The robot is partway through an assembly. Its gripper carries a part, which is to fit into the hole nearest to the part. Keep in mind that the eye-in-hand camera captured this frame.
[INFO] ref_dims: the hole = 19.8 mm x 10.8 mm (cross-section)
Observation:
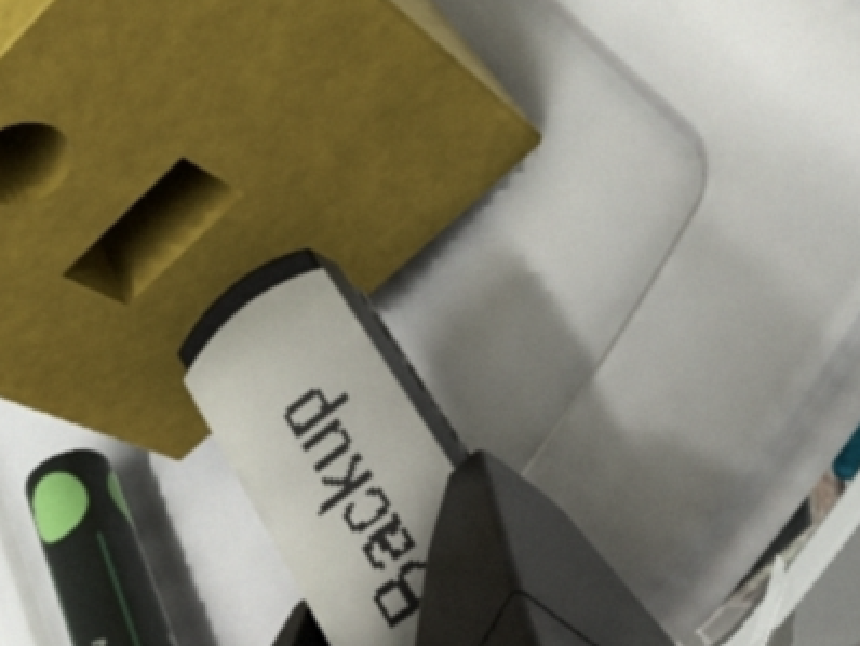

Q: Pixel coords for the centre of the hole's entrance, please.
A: (153, 234)
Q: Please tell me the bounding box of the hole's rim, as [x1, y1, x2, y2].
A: [61, 156, 244, 305]
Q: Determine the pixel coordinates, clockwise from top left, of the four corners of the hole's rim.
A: (61, 275), (182, 156), (244, 194), (126, 305)
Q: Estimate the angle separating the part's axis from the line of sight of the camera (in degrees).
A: 63°
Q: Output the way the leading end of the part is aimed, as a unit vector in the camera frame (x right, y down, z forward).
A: [-0.47, -0.75, 0.47]
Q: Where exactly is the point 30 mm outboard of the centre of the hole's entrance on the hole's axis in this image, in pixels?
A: (249, 439)
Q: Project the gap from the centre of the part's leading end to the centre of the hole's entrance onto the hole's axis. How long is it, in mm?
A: 13.7 mm
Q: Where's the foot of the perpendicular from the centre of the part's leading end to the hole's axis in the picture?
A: (193, 320)
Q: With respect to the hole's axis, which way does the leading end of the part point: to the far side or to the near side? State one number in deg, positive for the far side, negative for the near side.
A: -12
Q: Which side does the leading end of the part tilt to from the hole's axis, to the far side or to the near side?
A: near side
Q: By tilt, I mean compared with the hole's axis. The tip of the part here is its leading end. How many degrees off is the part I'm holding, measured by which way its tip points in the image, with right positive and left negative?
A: -4°
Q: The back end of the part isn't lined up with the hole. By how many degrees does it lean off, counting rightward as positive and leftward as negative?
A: +4°
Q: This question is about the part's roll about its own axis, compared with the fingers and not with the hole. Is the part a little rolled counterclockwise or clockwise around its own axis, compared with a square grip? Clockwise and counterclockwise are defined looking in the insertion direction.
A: clockwise
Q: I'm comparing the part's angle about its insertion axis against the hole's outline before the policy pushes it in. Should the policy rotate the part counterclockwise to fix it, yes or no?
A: Yes.
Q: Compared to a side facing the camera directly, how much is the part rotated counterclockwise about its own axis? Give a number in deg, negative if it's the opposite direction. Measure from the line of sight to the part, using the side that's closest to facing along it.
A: 17
